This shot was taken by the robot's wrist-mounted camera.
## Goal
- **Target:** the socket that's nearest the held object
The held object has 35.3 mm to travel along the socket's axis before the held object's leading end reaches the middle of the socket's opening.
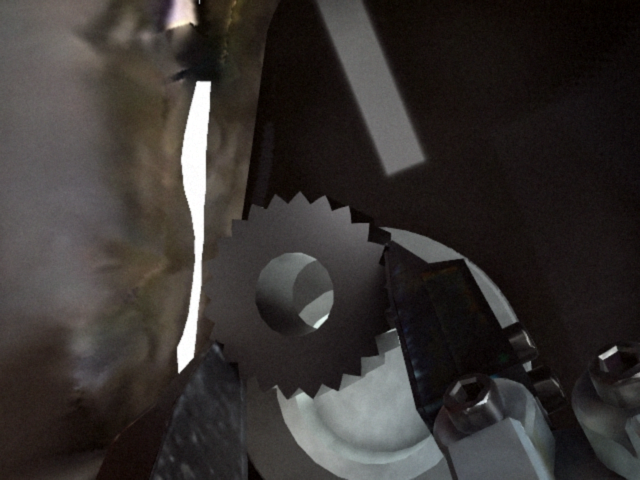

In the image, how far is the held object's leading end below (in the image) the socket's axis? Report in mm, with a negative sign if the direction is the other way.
-24.5
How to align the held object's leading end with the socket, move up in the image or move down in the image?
down
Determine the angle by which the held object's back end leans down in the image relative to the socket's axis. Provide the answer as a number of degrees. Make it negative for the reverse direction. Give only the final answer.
-1
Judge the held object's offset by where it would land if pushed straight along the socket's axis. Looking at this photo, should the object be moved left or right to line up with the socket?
It should be moved right.
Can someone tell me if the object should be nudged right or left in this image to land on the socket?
It should be nudged right.
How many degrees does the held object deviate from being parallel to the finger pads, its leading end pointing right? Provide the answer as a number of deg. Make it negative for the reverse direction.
+3
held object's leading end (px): [325, 293]
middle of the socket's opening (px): [367, 382]
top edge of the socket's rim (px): [367, 302]
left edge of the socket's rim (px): [293, 378]
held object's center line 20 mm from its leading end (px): [294, 294]
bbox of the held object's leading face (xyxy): [244, 205, 414, 384]
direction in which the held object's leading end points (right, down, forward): [0.31, 0.08, 0.95]
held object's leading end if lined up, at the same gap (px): [328, 407]
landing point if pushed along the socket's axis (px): [365, 291]
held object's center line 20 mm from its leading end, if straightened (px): [293, 295]
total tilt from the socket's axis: 1°
